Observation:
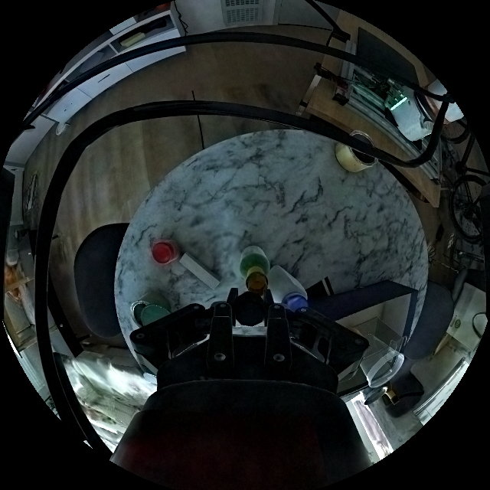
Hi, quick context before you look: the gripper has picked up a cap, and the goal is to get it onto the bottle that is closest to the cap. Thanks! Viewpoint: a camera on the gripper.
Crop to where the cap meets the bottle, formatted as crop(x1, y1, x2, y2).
crop(200, 240, 300, 340)
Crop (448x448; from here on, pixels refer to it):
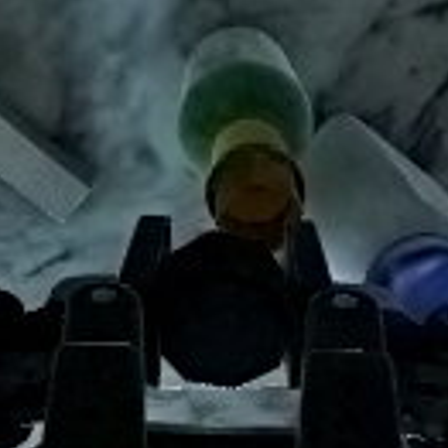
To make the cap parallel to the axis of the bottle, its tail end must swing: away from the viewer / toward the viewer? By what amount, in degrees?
Toward, 1°
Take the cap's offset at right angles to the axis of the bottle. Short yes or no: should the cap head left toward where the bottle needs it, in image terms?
No
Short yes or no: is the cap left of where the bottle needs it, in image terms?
Yes
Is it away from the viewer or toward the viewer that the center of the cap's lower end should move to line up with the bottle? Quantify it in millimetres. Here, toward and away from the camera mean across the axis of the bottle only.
Toward, 0.9 mm
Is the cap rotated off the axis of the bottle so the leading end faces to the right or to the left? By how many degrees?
Right, 1°
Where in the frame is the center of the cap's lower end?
(223, 283)
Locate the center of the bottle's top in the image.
(259, 219)
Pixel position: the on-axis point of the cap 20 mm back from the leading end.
(223, 333)
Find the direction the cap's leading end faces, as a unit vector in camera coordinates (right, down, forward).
[0.03, -0.16, 0.99]
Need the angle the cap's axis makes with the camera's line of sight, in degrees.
28°
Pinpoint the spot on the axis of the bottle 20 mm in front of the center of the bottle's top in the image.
(264, 252)
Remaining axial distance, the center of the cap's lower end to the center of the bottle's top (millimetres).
32.2 mm
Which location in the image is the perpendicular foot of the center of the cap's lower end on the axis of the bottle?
(268, 275)
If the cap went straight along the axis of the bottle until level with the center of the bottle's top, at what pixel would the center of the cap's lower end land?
(221, 226)
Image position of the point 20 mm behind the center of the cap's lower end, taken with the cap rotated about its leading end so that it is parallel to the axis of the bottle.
(224, 330)
